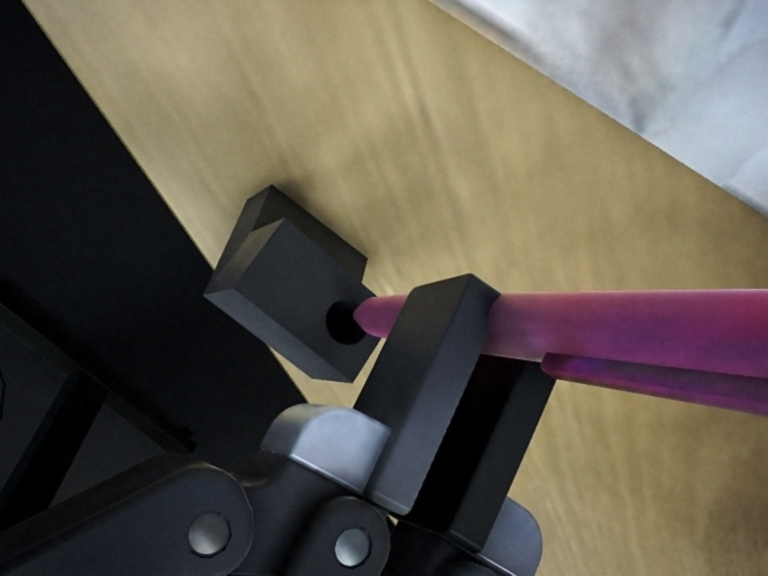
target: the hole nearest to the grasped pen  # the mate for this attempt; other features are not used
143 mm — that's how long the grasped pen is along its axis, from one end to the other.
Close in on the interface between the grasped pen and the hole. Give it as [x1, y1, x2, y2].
[310, 250, 460, 400]
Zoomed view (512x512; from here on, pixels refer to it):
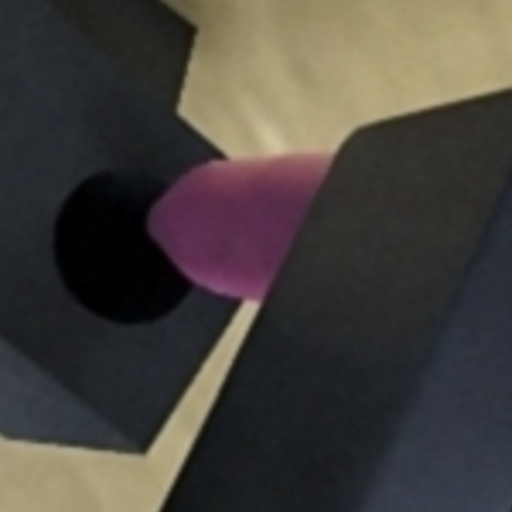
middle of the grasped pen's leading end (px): (164, 222)
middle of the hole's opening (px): (127, 246)
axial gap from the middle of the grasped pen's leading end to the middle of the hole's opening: 2.0 mm
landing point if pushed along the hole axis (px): (152, 223)
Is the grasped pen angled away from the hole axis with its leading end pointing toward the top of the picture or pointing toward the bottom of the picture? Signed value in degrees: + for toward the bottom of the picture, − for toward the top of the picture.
-2.8
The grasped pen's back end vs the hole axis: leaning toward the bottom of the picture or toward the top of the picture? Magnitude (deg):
2.8° down
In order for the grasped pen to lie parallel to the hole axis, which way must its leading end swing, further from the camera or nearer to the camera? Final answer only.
nearer
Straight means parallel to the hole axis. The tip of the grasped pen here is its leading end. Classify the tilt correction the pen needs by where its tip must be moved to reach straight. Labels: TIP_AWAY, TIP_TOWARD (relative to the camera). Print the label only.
TIP_TOWARD
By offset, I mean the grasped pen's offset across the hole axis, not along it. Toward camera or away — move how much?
2.2 mm toward the camera.
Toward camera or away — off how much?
2.2 mm away from the camera.
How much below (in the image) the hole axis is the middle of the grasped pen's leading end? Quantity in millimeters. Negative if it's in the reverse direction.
-1.6
